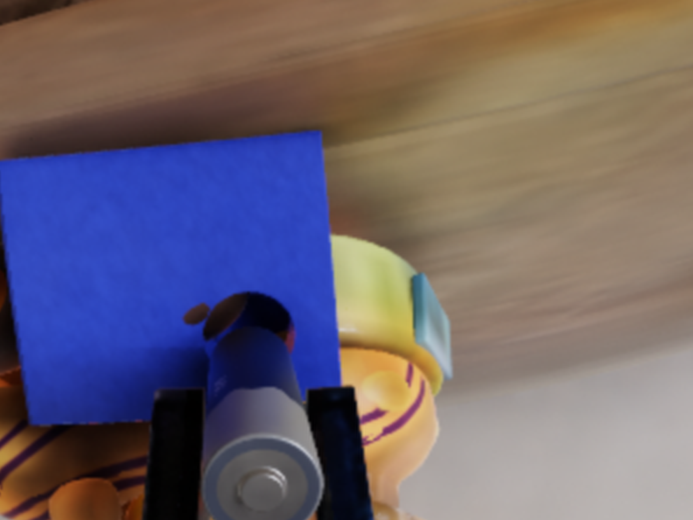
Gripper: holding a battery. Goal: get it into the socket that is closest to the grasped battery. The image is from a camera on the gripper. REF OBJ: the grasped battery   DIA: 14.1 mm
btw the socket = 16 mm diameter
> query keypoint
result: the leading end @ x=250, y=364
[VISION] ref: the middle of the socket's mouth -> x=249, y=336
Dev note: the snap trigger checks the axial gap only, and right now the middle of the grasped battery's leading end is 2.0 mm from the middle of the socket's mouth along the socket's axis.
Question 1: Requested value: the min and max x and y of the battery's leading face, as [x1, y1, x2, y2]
[209, 325, 291, 402]

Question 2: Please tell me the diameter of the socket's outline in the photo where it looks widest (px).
93

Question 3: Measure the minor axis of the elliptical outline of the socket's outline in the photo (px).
86

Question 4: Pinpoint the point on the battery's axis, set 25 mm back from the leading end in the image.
x=255, y=415

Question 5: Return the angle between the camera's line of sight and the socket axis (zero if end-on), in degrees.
16.2

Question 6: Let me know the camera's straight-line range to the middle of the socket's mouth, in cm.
14.0 cm

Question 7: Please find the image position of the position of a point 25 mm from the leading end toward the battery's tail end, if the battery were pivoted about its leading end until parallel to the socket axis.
x=254, y=418

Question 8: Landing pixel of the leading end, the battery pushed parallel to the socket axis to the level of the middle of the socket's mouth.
x=250, y=361

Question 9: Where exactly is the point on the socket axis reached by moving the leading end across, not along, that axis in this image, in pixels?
x=249, y=339

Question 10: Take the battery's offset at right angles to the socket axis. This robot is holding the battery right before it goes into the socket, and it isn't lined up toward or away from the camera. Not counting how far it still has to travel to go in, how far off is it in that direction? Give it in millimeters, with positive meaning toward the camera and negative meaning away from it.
-4.7 mm

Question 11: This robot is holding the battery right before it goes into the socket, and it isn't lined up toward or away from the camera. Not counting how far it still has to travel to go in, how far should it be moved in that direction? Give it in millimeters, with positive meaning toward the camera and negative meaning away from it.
+4.7 mm

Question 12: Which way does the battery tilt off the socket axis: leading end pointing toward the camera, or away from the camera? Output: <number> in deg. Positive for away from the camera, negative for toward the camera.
0.9

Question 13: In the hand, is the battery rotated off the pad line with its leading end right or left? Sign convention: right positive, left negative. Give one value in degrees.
-0.7
